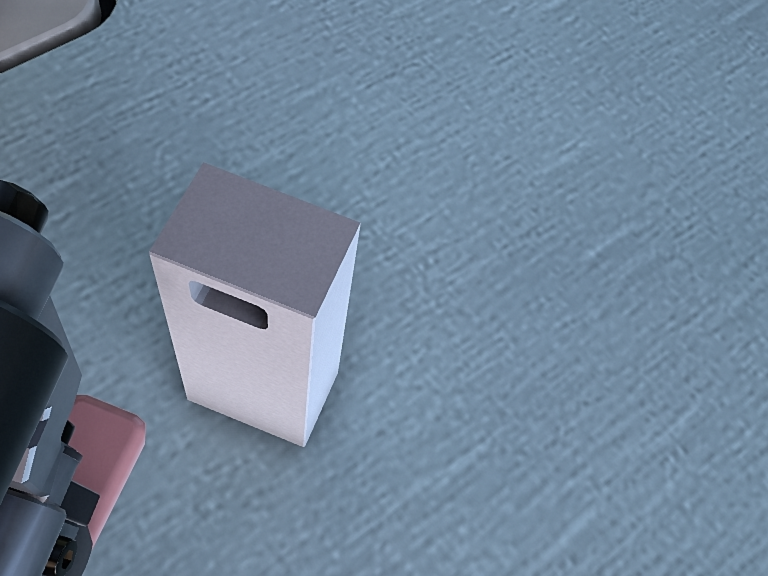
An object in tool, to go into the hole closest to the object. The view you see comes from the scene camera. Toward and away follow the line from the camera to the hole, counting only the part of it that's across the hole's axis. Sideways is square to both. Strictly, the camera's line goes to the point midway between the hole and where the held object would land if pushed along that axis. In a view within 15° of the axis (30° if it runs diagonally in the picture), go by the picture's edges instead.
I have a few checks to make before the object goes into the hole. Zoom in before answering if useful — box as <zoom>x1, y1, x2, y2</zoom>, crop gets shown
<zoom>0, 176, 400, 576</zoom>
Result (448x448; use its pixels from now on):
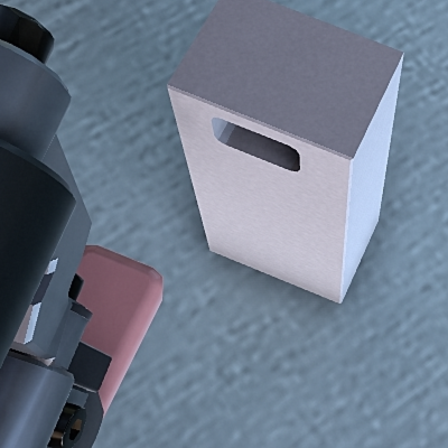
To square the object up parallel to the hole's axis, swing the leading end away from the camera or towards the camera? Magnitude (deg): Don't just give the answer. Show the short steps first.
If it were straight, the object would be seen about 77° from end-on
It's seen about 72° from end-on
Its back end leans 77 - 72 = 5° towards the camera, so its leading end points away from the camera
Final answer: towards, 5°
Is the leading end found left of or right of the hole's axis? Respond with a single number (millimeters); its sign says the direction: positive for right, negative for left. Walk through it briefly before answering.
Leading end at (126, 262), hole at (256, 145)
Gap along the axis ≈ 31.3 mm
Pushed straight in, it lands at (206, 122)
Its miss has a component of 54.5 px left
Scale that way ≈ 5.19 px/mm
Offset = 54.5 / 5.19 = 10.5 mm
Final answer: -10.5
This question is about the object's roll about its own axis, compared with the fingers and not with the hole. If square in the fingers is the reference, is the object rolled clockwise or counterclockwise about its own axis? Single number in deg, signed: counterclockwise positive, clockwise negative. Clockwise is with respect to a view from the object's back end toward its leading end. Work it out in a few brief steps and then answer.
Across its leading end, its midline runs from (86, 245) to (166, 278)
Square in the fingers, that would run from (88, 250) to (165, 274)
So it's rolled about 14° clockwise
Final answer: -14
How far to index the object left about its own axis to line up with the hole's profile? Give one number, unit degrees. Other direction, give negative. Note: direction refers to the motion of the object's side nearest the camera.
7
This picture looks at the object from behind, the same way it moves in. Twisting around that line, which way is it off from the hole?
Clockwise.
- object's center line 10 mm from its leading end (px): (100, 311)
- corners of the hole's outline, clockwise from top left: (210, 114), (299, 149), (300, 174), (215, 140)
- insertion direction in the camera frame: [0.36, -0.81, 0.47]
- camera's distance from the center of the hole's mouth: 19.8 cm
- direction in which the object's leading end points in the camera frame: [0.30, -0.79, 0.53]
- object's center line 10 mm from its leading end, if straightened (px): (98, 311)
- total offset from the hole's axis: 10.6 mm
